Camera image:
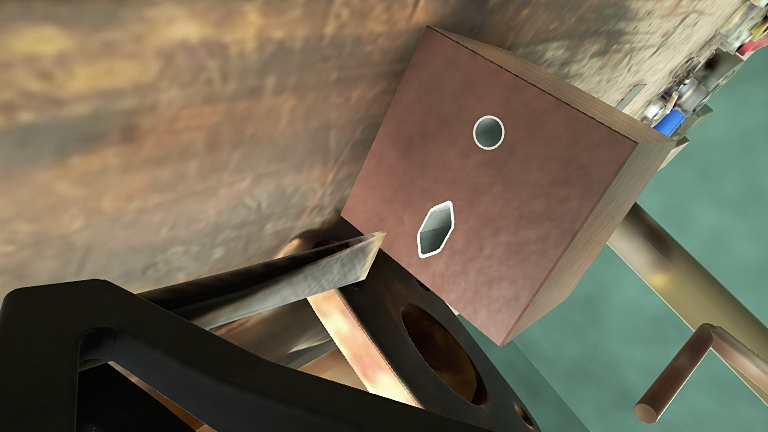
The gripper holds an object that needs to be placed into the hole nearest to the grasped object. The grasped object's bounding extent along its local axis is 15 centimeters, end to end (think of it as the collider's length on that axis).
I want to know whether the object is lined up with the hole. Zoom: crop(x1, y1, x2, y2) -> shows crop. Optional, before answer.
crop(180, 80, 480, 380)
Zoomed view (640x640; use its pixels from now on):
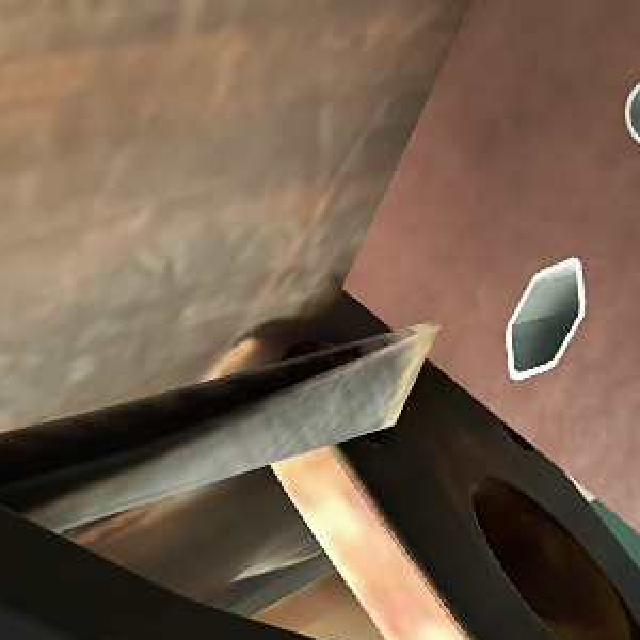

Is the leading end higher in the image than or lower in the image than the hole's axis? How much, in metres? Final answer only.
0.0022 m lower

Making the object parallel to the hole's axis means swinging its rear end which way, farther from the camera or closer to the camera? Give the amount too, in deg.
1° closer

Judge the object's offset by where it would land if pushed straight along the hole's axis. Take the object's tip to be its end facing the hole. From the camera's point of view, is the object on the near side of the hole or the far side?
The far side.
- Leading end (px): [413, 373]
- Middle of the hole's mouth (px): [544, 320]
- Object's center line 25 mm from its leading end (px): [277, 412]
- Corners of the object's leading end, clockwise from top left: [434, 318], [442, 324], [394, 427], [386, 421]
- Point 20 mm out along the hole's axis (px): [467, 341]
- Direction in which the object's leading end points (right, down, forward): [0.60, -0.12, 0.79]
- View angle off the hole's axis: 31°

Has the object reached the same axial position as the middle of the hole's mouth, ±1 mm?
No
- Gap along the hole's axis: 0.0269 m
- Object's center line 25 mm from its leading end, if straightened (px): [281, 412]
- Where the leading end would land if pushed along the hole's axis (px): [522, 342]
